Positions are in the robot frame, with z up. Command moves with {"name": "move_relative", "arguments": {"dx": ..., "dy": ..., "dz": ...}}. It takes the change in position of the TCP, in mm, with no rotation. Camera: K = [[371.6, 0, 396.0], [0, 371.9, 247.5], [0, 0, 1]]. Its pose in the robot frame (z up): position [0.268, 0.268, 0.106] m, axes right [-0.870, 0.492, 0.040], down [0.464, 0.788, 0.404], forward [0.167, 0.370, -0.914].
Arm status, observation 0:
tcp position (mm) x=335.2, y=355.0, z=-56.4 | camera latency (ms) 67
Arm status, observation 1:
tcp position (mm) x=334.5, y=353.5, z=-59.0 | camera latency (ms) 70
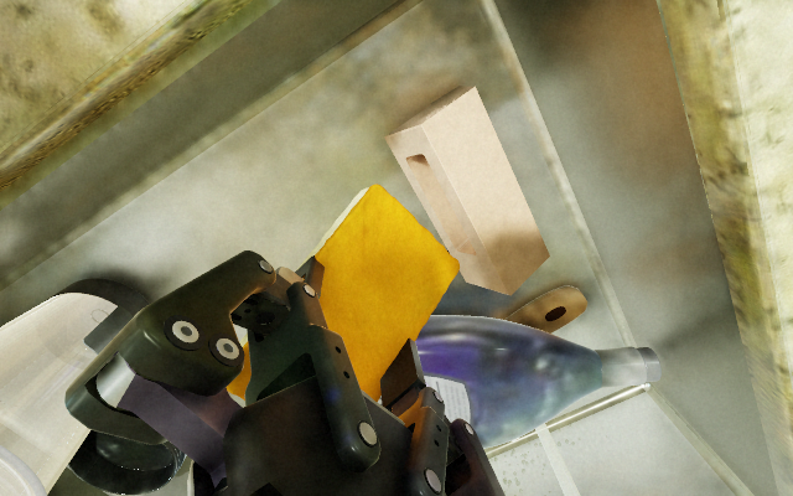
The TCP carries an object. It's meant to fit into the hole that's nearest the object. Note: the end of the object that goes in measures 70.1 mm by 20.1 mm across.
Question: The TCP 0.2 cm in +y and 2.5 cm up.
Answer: {"name": "move_relative", "arguments": {"dx": 0.0, "dy": 2.0, "dz": 25.0}}
